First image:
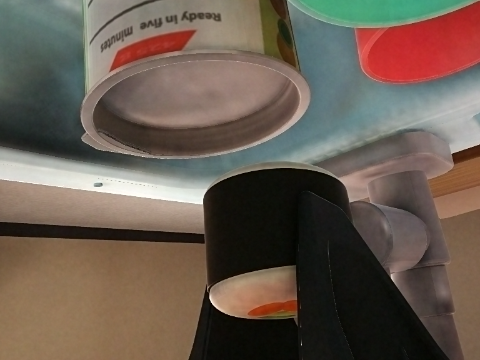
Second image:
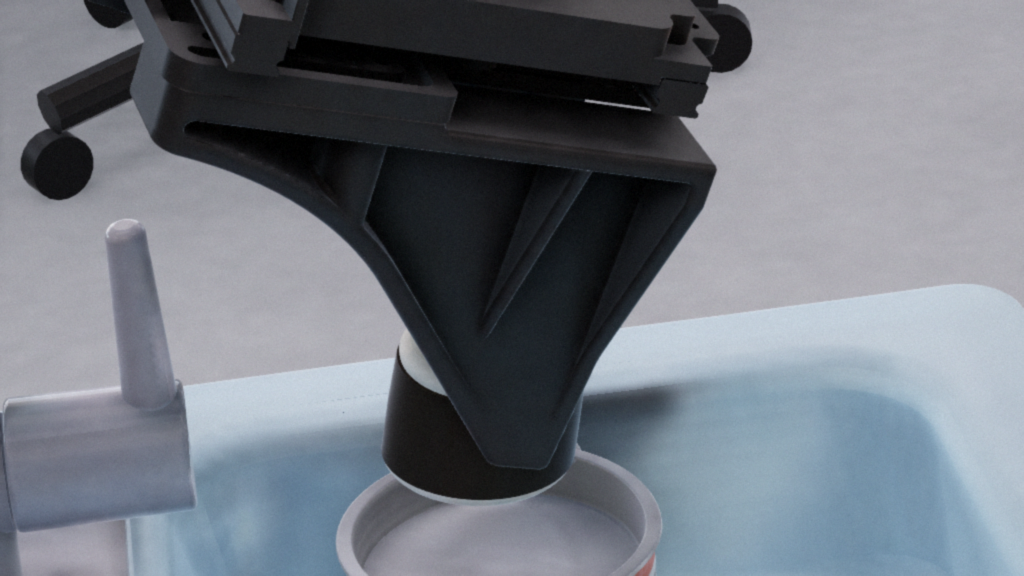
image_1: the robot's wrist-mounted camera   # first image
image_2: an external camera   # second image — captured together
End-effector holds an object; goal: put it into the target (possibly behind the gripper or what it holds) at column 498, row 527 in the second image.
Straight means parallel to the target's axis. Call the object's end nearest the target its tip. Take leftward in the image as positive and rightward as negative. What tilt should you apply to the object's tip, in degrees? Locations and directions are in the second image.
-10°

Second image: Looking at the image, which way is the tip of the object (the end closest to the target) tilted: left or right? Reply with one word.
left

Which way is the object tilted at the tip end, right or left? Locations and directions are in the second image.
Left

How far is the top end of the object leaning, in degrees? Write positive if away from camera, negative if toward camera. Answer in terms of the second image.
-4°

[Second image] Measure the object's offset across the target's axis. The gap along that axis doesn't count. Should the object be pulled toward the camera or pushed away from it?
pushed

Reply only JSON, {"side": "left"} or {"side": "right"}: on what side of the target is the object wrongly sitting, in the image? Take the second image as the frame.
{"side": "left"}
